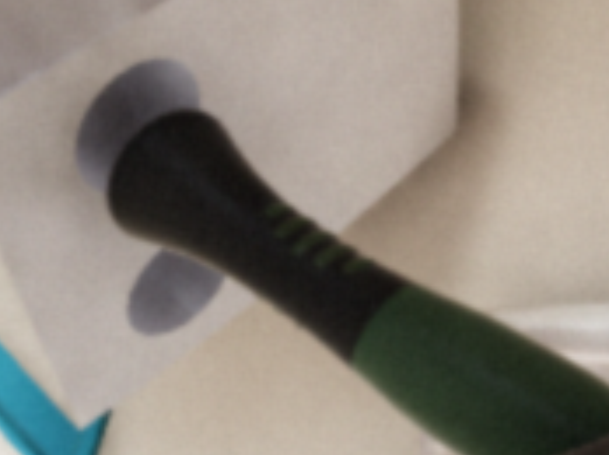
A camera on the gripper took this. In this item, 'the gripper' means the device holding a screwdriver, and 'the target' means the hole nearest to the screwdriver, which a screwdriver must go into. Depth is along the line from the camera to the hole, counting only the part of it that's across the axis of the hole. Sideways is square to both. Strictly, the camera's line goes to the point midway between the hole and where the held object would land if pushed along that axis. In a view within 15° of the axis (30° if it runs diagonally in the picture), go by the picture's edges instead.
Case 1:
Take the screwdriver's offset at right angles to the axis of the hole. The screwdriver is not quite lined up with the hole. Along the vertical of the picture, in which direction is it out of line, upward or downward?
Downward
